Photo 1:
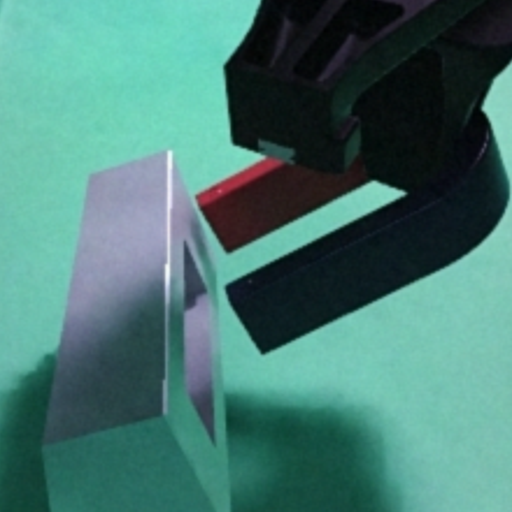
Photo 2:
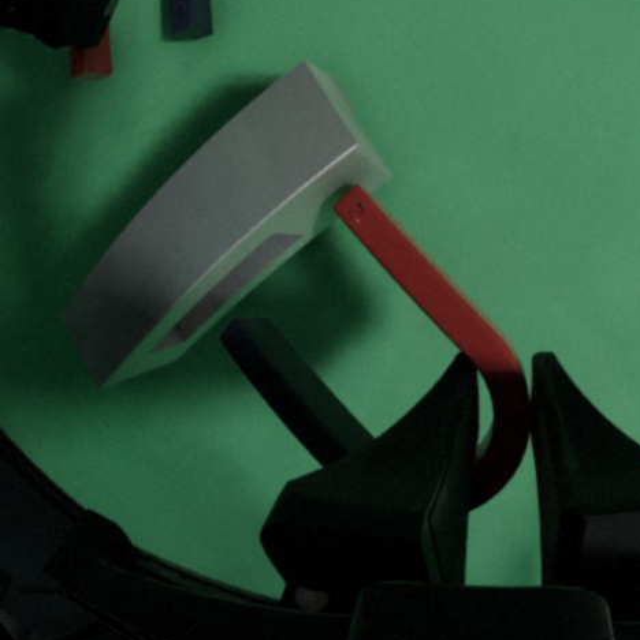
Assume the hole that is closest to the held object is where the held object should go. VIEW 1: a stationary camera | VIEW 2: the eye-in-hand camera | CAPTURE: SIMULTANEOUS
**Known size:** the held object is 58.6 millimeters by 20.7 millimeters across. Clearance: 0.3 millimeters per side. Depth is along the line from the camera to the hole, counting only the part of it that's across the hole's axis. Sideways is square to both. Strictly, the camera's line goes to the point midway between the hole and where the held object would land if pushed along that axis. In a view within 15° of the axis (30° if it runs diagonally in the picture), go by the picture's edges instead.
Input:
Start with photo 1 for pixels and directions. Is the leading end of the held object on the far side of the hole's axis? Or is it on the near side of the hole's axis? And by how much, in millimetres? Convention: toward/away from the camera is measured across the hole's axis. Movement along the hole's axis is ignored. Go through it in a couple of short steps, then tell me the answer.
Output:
Photo 1: leading end at (224, 269), hole at (198, 334)
Photo 2: leading end at (295, 266), hole at (220, 295)
Let g be the gap along the axis, d the offset away from photo 1's camera, and s the offset downward in photo 1
s ≈ -14.8 mm
In photo 1 it looks 11.8 mm out along the axis: 0.98 g + 0.21 d + 0.01 s = 11.8
In photo 2 it looks 22.5 mm across the axis (right is positive): 0.99 d - 0.13 s = 22.5
Solving: g = 7.7 mm, d = 20.8 mm
Final answer: 20.8 mm to the far side

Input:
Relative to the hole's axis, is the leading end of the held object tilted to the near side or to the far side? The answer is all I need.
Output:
near side

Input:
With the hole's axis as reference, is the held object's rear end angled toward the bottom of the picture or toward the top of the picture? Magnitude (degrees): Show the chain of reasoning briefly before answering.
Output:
Leading end at (224, 269)
50 mm back along its center line: (386, 188)
If it were straight, that would be at (399, 219)
The difference has a component of 34.1 px toward the top of the picture
At about 3.66 px/mm, that's 34.1 / 3.66 = 9.3 mm
Its rear end leans asin(9.3 / 50) = 11° that way, so its leading end points toward the bottom of the picture
Final answer: 11° up

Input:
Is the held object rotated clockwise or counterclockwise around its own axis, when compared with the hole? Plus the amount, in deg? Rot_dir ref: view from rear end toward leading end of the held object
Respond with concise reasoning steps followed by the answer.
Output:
Across its leading end, its midline runs from (208, 243) to (239, 294)
Matched to the hole, that would run from (208, 243) to (239, 294)
So it's rolled about 0°
Final answer: 0°
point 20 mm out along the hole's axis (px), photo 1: (272, 313)
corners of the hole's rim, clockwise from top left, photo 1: (183, 236), (208, 292), (215, 449), (185, 389)
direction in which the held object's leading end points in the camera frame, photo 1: [-0.88, 0.45, 0.15]
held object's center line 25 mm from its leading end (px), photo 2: (351, 333)
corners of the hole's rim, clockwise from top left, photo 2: (146, 354), (273, 232), (303, 235), (185, 341)
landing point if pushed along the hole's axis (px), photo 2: (280, 243)
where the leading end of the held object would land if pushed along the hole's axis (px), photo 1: (197, 277)

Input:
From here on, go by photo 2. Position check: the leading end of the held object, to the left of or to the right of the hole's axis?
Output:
right
